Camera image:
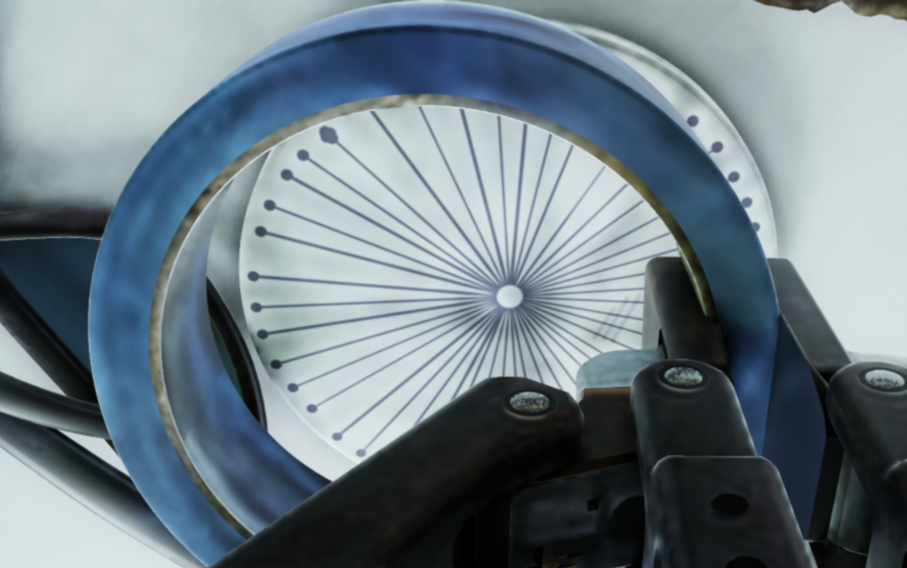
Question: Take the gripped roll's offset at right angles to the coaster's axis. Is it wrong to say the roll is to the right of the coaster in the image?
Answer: Yes

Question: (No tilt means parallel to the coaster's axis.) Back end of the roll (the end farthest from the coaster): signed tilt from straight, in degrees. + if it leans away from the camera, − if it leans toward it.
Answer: -8°

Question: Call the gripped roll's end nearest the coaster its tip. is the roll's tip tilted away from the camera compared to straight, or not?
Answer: yes

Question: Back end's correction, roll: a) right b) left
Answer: a

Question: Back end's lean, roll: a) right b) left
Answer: b

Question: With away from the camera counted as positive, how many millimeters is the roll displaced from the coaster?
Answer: -16.0 mm

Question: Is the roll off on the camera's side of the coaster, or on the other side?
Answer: the camera's side
